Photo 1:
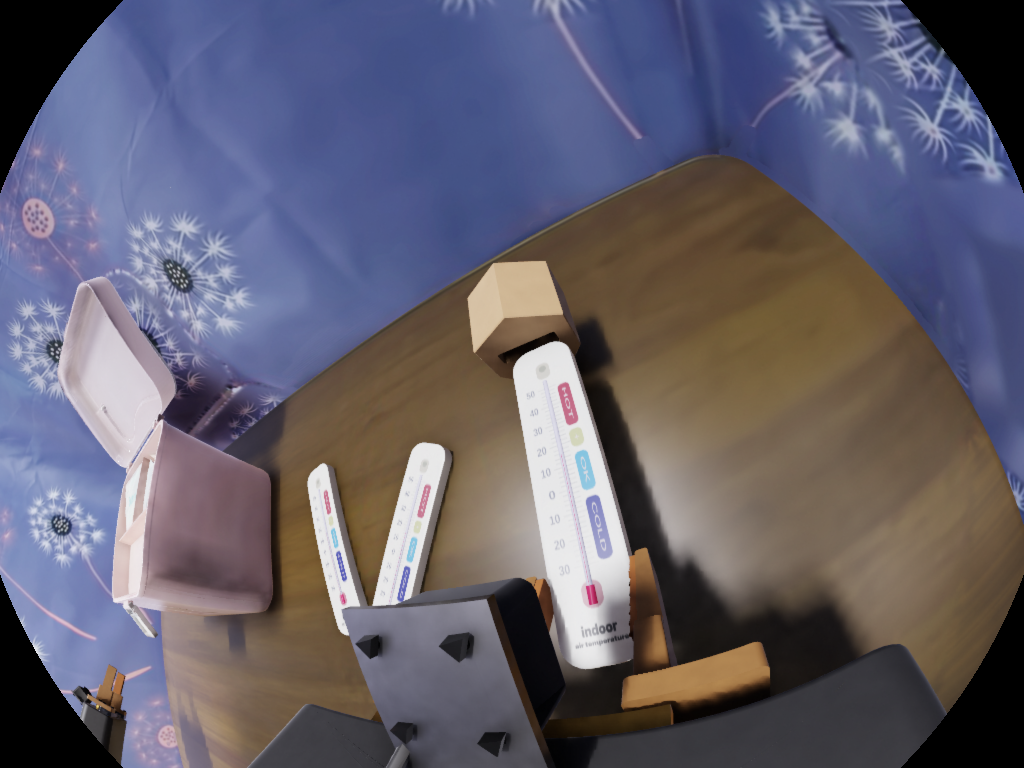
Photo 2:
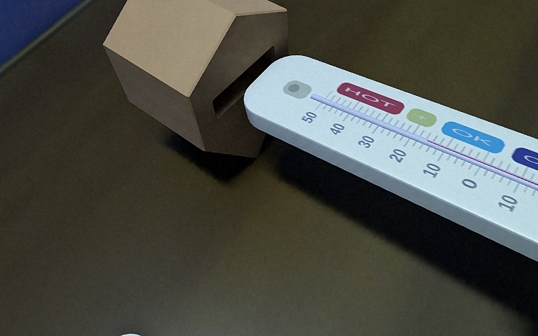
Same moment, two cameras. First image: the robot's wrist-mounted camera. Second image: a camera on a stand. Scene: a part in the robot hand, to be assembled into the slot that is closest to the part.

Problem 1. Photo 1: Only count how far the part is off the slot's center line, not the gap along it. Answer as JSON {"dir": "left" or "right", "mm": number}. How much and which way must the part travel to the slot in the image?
{"dir": "left", "mm": 5.2}
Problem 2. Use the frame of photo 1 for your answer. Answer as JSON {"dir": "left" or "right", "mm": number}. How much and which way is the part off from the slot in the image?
{"dir": "right", "mm": 5.2}
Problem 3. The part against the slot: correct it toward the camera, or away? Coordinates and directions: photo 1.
toward the camera
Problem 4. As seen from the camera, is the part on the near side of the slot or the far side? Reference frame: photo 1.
far
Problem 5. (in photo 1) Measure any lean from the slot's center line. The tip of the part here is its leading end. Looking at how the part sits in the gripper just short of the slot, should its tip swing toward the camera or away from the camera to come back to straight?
Its tip should swing 7° toward the camera.
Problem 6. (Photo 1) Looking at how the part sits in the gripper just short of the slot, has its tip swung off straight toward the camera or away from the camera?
Its tip has swung 7° away from the camera.
